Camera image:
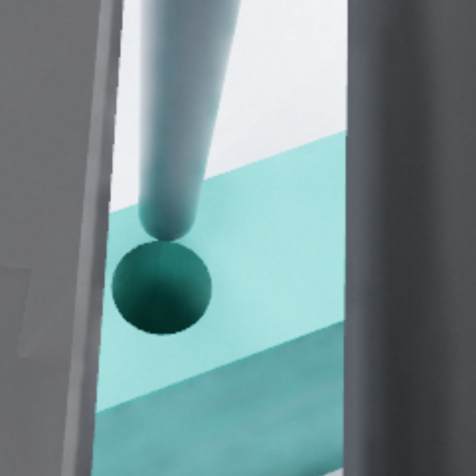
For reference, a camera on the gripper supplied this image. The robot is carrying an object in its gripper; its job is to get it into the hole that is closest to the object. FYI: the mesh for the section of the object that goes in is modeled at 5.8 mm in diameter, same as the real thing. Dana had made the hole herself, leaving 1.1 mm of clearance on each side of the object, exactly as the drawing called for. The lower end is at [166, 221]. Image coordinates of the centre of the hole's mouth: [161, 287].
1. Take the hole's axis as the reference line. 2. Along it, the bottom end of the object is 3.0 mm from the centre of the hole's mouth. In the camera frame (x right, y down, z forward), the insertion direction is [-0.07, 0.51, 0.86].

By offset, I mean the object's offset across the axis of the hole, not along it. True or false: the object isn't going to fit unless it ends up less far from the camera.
True

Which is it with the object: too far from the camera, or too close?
Too far from the camera, 4.4 mm.

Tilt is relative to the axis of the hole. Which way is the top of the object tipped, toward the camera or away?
toward

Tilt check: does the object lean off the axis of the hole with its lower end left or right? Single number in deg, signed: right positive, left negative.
0

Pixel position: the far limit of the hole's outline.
[166, 240]

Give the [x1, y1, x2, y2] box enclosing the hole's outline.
[111, 240, 212, 334]

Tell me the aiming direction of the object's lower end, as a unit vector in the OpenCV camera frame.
[-0.06, 0.41, 0.91]

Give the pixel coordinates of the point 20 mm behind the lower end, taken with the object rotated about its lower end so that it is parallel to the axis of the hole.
[178, 110]

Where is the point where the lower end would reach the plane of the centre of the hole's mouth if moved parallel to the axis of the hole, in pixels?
[164, 236]

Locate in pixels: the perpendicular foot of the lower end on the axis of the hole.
[163, 272]

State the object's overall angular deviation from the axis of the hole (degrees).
6
